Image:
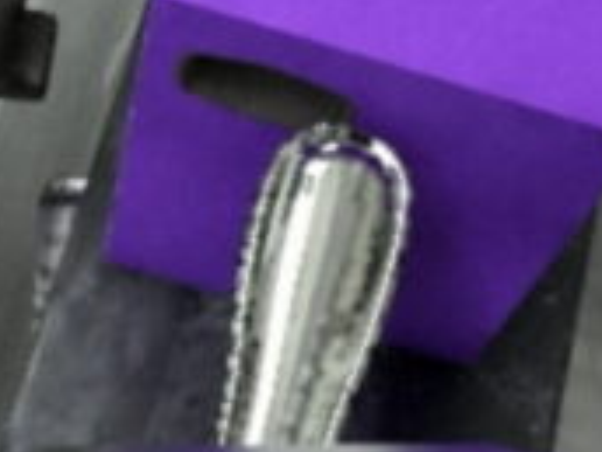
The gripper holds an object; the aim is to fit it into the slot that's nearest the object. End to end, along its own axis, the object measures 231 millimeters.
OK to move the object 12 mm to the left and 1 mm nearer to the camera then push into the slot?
Not yet. Tilt the object's back end 8 deg nearer to the camera, pivoting on its leading end. Then make that move, and push it straight in.
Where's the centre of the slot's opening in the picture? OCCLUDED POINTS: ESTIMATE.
(265,94)
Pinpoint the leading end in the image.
(351,134)
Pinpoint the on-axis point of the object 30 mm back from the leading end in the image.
(296,347)
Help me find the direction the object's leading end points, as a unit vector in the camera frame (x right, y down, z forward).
[0.25, -0.94, 0.23]
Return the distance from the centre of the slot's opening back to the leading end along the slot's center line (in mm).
2 mm
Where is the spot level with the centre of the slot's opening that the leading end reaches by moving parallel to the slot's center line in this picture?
(353,123)
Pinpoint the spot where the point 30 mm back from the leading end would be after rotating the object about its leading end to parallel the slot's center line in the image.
(302,336)
